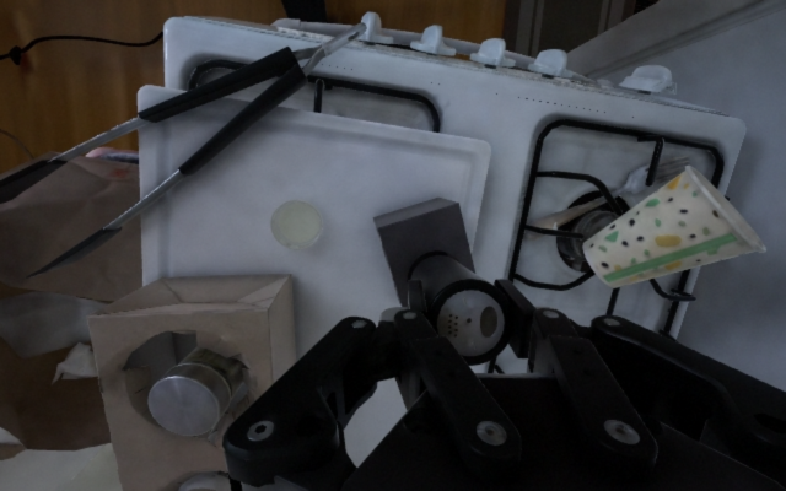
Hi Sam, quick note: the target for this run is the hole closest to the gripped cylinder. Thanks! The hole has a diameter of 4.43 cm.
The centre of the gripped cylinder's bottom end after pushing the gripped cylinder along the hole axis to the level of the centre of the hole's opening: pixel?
(434, 277)
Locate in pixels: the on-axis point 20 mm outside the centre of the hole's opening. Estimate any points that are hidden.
(443, 288)
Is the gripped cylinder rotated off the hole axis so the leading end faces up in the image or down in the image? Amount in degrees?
Down, 9 degrees
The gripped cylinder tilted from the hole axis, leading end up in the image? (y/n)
No
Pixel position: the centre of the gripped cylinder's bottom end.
(438, 283)
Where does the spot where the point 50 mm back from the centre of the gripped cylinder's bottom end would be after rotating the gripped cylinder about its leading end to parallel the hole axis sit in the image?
(462, 313)
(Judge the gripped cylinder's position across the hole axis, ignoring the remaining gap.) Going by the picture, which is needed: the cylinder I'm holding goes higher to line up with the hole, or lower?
lower
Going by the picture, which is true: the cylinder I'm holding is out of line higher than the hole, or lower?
higher
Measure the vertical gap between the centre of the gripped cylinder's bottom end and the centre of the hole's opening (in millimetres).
14.2 mm
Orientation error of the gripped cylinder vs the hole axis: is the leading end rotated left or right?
Right
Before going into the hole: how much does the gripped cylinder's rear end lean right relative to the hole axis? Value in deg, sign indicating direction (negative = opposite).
-7
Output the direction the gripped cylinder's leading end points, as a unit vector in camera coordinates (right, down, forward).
[0.01, -0.07, 1.00]
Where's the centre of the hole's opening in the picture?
(435, 279)
